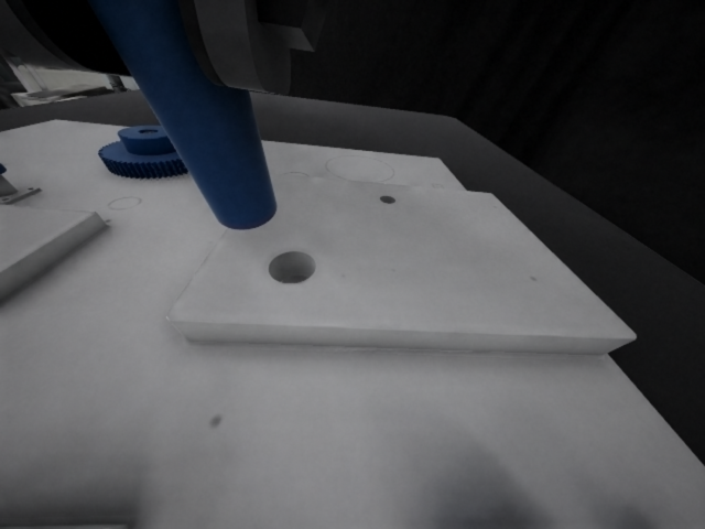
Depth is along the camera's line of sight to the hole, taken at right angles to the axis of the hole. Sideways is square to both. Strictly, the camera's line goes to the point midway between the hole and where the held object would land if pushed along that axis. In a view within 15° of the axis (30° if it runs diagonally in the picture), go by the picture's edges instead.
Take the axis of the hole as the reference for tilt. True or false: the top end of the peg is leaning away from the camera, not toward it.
False
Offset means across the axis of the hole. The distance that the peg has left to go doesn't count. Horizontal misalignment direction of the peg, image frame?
left
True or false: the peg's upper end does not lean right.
true
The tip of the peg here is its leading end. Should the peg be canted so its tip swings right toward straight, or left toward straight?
Left
